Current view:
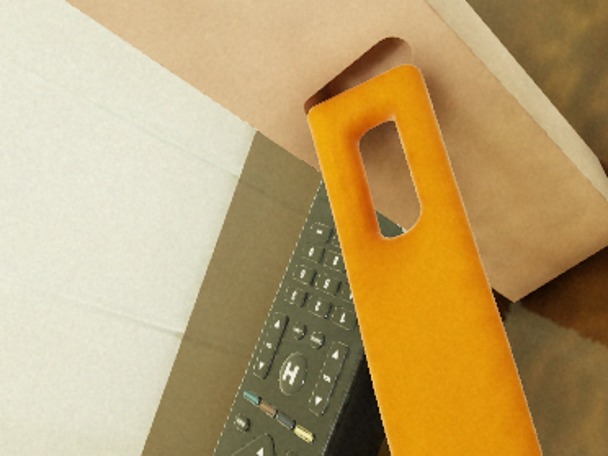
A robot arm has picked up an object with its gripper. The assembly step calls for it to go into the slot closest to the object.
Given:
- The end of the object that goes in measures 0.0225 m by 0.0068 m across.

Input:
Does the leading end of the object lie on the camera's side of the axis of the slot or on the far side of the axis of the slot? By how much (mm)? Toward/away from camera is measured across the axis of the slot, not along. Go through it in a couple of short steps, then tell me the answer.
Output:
Leading end at [362, 89], slot at [359, 83]
Gap along the axis ≈ 2.6 mm
Pushed straight in, it lands at [360, 80]
Its miss has a component of 2.6 px towards the camera
Scale that way ≈ 4.6 px/mm
Offset = 2.6 / 4.6 = 0.6 mm
Answer: 0.6 mm to the camera's side
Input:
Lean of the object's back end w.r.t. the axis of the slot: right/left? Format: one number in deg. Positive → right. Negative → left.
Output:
2
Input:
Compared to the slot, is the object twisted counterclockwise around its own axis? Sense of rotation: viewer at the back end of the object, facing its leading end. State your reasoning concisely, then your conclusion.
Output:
Across its leading end, its midline runs from [309, 115] to [416, 63]
Matched to the slot, that would run from [317, 121] to [409, 55]
So it's rolled about 12° clockwise
Answer: no
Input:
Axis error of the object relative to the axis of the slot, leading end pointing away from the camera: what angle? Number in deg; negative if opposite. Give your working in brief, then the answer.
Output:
If it were straight, the object would be seen about 38° from end-on
It's seen about 49° from end-on
Its back end leans 49 - 38 = 11° away from the camera, so its leading end points towards the camera
Answer: -11
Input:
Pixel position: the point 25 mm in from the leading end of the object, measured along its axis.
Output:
[395, 204]
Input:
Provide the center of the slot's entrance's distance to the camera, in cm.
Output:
13.5 cm
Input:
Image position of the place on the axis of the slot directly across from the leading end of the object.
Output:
[361, 92]
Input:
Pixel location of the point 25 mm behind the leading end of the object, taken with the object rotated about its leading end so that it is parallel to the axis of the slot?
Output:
[386, 186]
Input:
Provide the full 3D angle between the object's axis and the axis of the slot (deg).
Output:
12
